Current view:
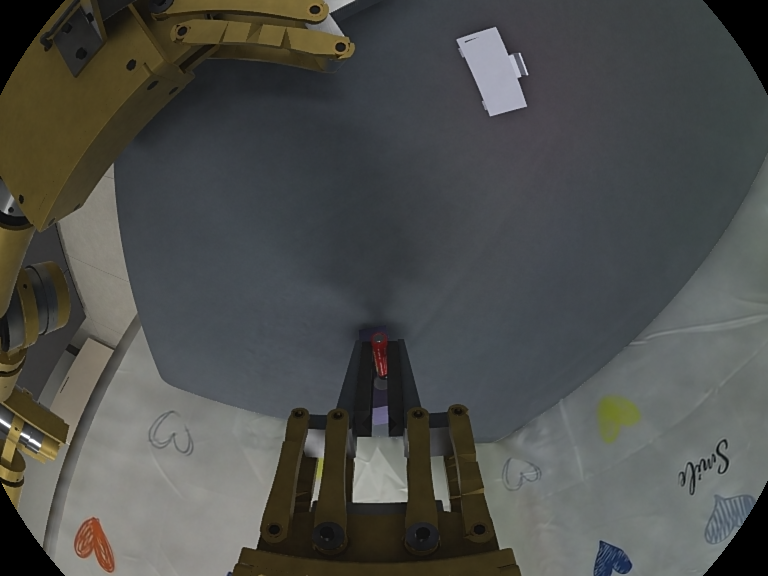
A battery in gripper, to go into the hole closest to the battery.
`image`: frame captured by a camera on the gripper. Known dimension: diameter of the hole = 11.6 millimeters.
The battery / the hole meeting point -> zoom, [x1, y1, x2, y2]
[350, 330, 450, 430]
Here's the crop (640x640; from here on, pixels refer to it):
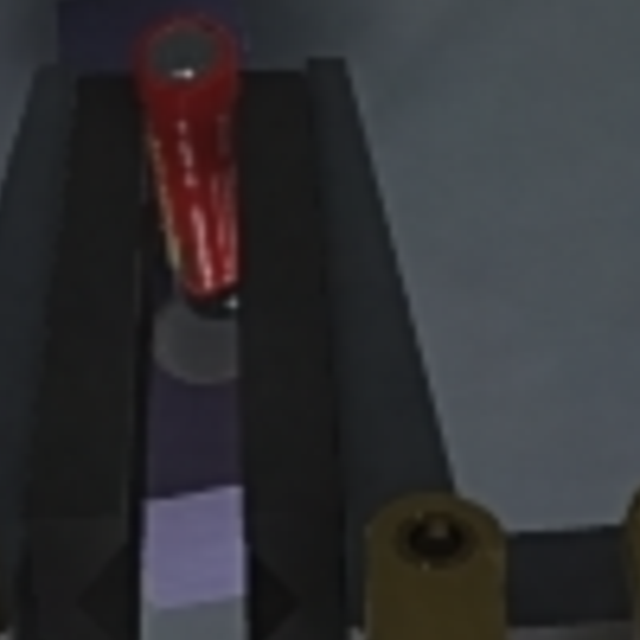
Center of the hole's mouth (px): x=207, y=333
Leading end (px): x=220, y=290
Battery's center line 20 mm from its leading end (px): x=205, y=192
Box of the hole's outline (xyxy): [158, 292, 256, 375]
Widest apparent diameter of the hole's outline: 98 px
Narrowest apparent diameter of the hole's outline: 82 px
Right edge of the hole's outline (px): x=256, y=326
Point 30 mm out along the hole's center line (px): x=183, y=189
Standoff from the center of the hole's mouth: 1 mm
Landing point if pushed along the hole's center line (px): x=221, y=295
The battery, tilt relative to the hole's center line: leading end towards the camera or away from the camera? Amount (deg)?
1.0° towards
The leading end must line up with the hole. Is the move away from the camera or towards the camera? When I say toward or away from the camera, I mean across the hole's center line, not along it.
Towards
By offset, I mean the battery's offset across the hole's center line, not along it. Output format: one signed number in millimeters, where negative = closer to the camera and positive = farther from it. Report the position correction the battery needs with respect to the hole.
-5
